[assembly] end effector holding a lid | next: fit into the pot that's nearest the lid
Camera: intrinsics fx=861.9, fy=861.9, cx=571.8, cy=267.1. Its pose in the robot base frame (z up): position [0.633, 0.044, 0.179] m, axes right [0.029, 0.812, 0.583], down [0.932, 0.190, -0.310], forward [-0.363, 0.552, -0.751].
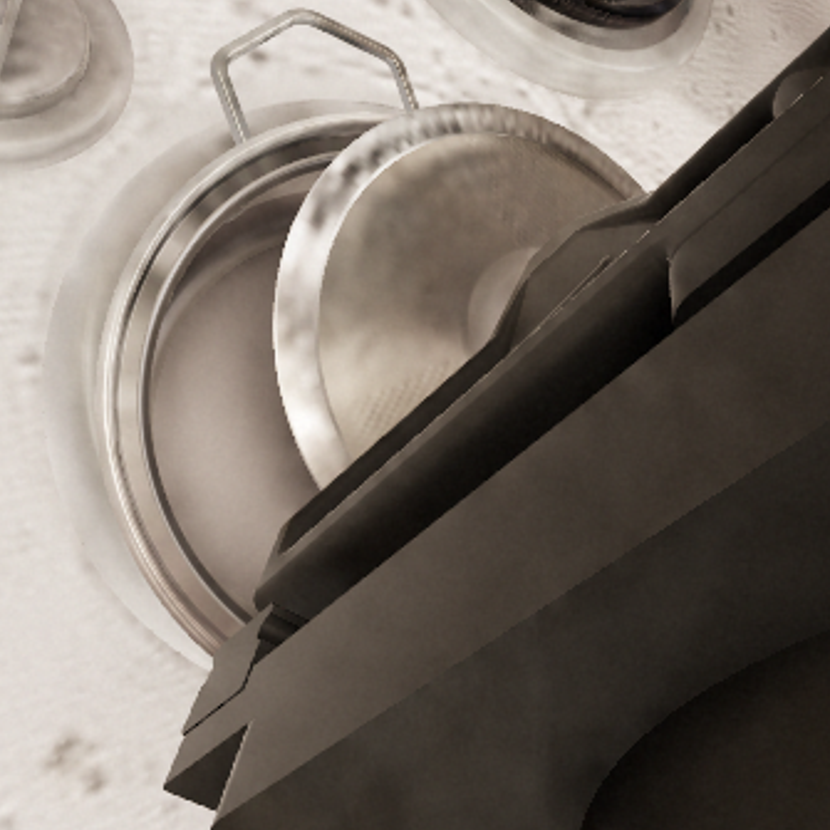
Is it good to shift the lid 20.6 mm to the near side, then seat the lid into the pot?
Yes. It's already straight, so go ahead.

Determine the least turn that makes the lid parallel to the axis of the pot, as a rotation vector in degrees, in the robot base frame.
[0, -1, 0]

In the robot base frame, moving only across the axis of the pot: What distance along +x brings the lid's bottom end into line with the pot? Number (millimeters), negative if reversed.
10.0

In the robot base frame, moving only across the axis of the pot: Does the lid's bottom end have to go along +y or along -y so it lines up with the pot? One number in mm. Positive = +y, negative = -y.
-18.0

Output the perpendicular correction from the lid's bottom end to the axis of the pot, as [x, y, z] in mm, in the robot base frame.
[10.0, -18.0, 0.0]

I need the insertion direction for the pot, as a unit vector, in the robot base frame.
[0.00, 0.00, -1.00]
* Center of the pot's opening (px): (438, 386)
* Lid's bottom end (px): (534, 341)
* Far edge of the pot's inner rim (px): (629, 301)
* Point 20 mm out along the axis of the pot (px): (499, 359)
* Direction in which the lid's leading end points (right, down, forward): [-0.58, 0.30, 0.75]
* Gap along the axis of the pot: 2.4 mm
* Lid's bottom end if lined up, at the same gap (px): (444, 383)
